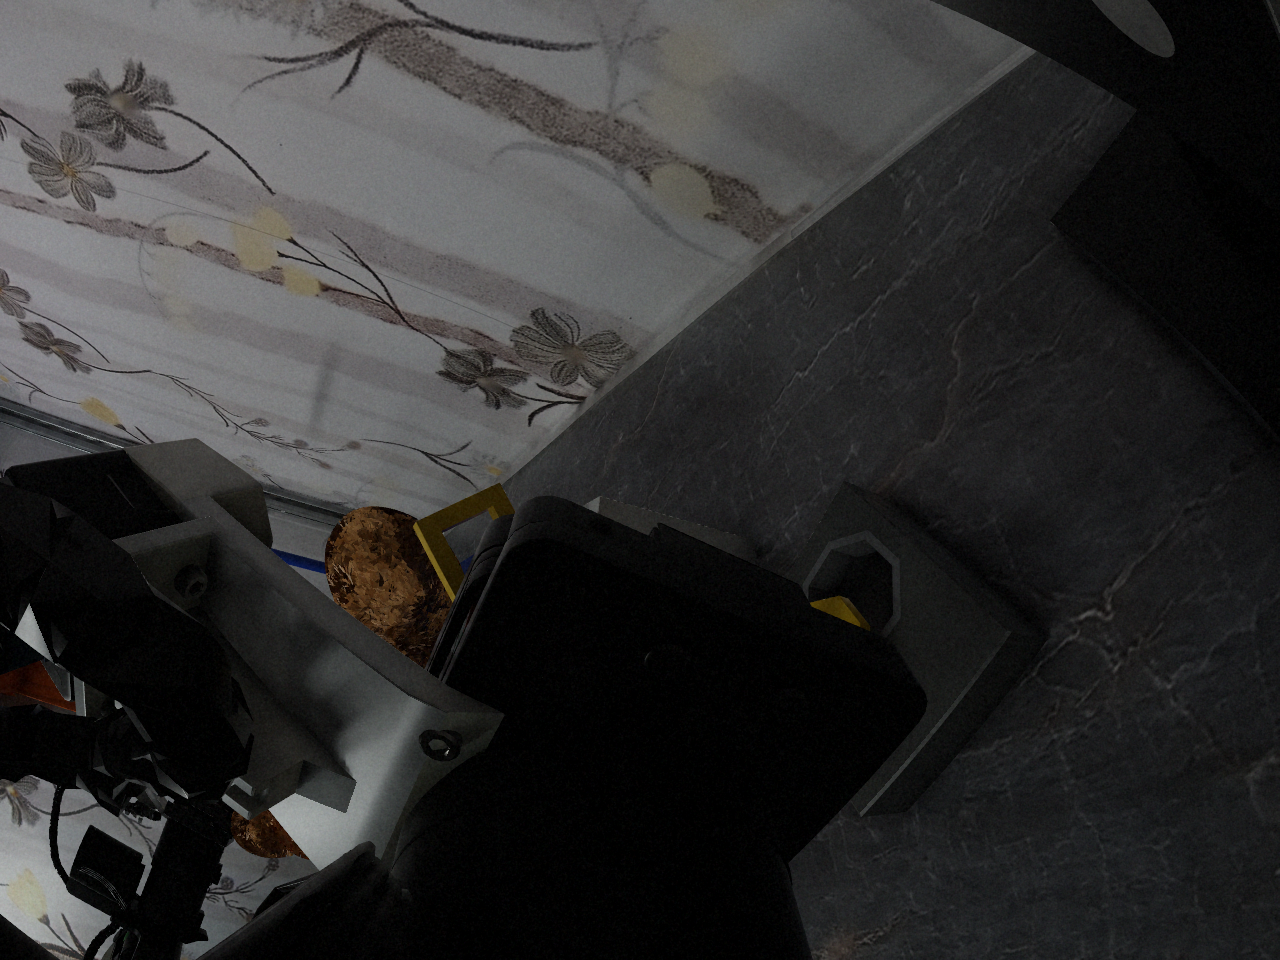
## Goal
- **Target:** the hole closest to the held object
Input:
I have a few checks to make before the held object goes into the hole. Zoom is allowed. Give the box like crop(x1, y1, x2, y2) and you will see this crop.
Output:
crop(610, 410, 1050, 850)
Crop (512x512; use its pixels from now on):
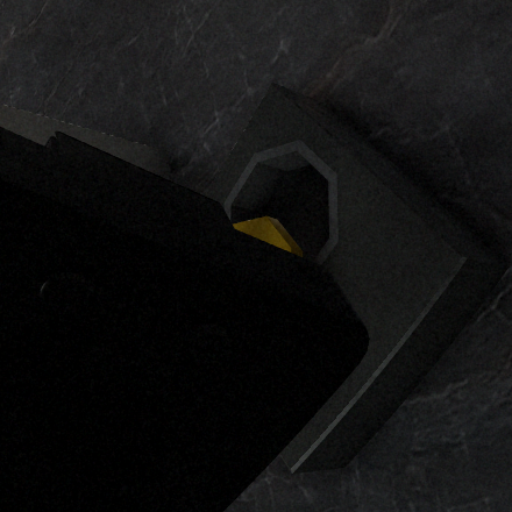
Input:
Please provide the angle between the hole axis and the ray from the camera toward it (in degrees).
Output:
43
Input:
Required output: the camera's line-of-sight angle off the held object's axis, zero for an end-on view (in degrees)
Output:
48
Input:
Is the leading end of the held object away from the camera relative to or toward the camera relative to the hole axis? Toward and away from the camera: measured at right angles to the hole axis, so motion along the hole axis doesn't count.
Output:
Toward
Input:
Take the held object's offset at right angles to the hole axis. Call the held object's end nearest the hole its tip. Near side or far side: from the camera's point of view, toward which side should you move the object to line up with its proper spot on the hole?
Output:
Far side
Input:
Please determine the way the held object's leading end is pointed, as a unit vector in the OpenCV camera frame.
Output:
[0.86, 0.35, 0.36]
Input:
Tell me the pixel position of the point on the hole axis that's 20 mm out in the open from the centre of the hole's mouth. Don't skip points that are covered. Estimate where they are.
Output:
(229, 209)
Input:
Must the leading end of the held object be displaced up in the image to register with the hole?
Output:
Yes
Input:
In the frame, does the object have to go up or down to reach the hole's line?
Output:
It has to go up in the frame.
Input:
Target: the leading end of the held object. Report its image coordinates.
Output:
(253, 287)
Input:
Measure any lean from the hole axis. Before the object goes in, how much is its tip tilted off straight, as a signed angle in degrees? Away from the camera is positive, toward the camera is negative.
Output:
-4°
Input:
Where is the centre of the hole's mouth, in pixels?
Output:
(277, 220)
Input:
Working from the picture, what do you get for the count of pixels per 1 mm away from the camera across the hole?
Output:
2.4
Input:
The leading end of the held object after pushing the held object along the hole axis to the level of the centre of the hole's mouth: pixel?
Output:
(267, 288)
